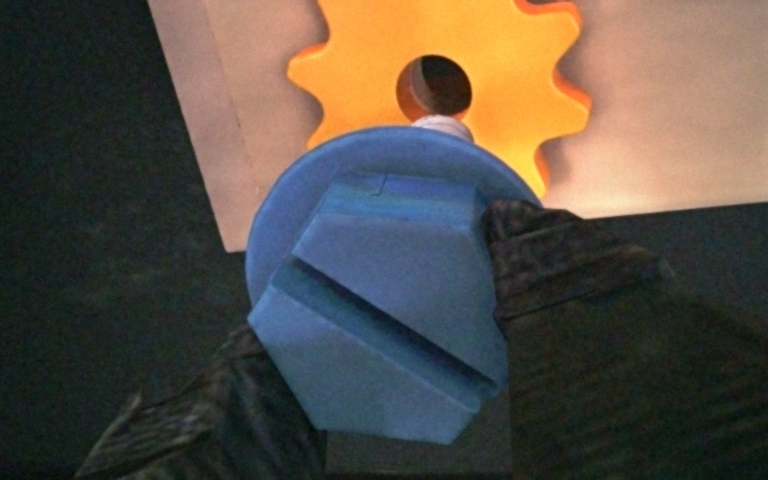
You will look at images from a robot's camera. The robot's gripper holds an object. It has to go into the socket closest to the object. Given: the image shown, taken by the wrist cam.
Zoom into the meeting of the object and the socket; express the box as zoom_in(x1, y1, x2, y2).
zoom_in(190, 0, 550, 360)
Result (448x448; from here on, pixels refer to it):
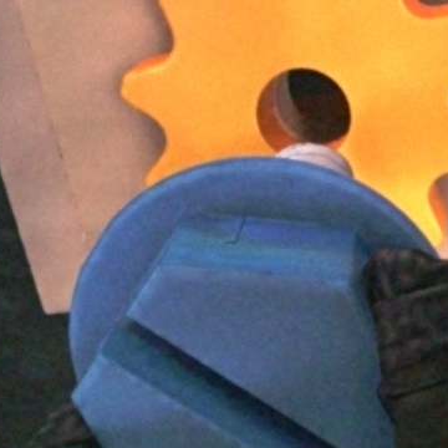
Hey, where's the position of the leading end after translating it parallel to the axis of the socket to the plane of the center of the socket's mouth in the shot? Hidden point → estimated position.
(329, 144)
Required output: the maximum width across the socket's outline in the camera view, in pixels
96
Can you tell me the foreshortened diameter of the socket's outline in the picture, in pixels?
91
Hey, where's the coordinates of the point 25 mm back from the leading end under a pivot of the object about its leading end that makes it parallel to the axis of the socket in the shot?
(257, 263)
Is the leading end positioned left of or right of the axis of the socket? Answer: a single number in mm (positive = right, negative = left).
3.8
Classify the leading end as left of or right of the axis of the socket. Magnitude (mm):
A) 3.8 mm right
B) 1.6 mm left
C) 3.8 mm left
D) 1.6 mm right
A
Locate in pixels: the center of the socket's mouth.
(303, 116)
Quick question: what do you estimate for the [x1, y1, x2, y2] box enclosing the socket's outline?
[256, 68, 350, 161]
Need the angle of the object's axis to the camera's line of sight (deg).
18
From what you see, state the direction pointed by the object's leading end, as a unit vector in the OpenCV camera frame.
[0.14, -0.40, 0.91]
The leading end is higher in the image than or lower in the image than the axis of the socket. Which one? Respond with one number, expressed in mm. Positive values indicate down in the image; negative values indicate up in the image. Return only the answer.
3.8
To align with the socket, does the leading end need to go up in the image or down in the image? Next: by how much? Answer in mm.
3.8 mm up
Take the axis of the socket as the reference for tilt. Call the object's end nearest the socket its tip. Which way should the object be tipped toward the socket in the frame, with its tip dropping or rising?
rising
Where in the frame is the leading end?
(304, 185)
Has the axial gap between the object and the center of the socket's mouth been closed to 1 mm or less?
No
